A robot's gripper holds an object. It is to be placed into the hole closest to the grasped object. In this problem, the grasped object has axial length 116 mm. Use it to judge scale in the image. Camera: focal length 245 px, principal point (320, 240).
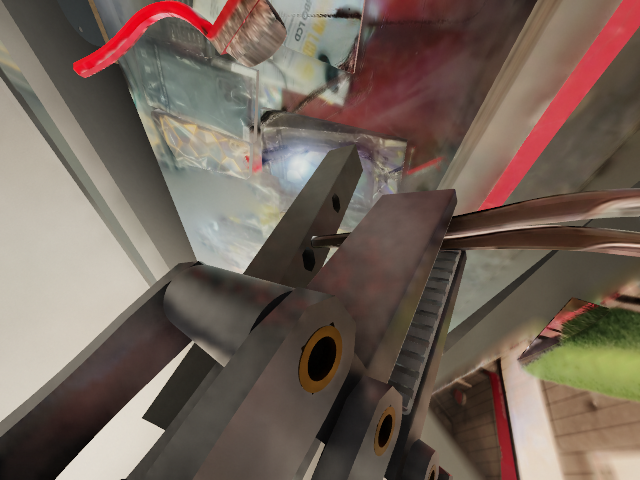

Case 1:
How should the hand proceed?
Tilt the object's rear end 5° to the far side, pivoting on its leading end. Shift the object 7.3 mm toward the bottom of the picture and 2.0 mm to the near side. Then guide it straight in.
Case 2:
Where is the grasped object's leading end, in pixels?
(313, 242)
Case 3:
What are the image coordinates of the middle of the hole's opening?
(309, 259)
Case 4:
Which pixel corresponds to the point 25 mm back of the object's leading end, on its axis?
(367, 239)
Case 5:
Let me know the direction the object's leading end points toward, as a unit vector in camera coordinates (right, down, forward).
[-0.83, 0.05, 0.55]
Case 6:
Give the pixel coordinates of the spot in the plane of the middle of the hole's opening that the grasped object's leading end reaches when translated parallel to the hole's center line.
(310, 242)
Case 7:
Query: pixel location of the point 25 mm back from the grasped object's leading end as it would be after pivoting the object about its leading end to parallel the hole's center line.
(369, 238)
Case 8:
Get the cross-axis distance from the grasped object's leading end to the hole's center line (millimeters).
7.5
